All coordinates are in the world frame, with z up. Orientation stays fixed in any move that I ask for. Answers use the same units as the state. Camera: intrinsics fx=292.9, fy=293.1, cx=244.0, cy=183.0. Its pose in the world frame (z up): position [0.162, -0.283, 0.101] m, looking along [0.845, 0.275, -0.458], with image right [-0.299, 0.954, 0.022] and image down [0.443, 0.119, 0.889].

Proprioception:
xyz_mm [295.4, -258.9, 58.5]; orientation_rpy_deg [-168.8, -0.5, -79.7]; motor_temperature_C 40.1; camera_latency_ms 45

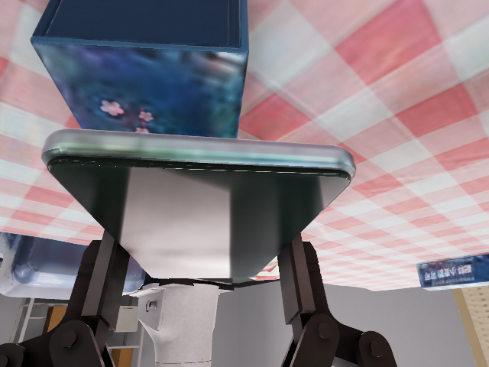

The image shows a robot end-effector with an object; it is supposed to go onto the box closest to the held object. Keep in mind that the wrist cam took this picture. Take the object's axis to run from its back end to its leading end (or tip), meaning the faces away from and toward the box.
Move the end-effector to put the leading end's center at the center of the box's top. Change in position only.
[-0.3, -17.5, -20.6]
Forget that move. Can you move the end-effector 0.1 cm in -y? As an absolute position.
[295.4, -259.9, 58.5]
